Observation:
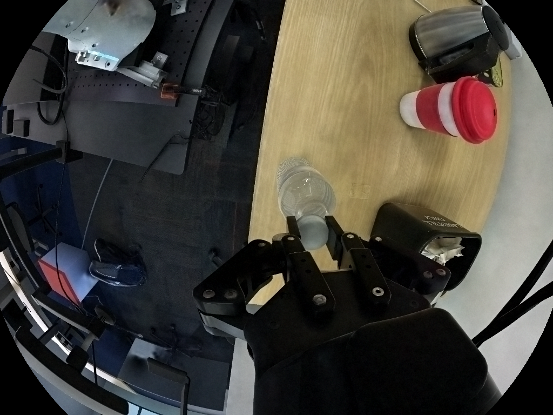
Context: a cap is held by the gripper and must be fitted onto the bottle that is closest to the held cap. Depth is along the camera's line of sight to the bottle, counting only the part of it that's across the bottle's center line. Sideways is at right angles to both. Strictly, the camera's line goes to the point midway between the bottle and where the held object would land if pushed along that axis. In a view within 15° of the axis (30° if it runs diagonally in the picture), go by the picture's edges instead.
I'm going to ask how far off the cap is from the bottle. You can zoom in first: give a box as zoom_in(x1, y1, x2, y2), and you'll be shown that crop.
zoom_in(260, 180, 360, 280)
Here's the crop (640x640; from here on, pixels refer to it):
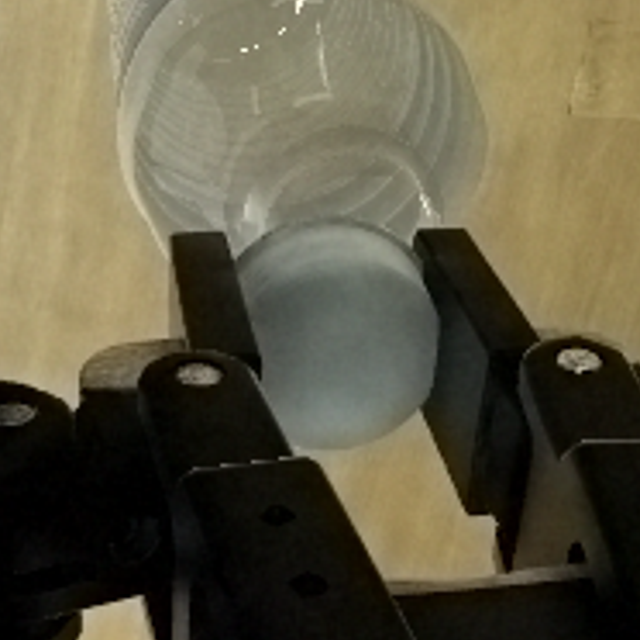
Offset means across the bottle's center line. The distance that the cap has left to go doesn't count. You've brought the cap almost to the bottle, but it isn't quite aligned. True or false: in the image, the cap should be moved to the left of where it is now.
False
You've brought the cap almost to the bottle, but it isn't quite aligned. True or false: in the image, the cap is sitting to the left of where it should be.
True
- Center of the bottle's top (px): (349, 237)
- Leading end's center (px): (322, 316)
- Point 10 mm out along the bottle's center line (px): (362, 267)
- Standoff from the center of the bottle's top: 19 mm
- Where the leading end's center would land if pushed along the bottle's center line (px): (300, 252)
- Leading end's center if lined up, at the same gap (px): (376, 299)
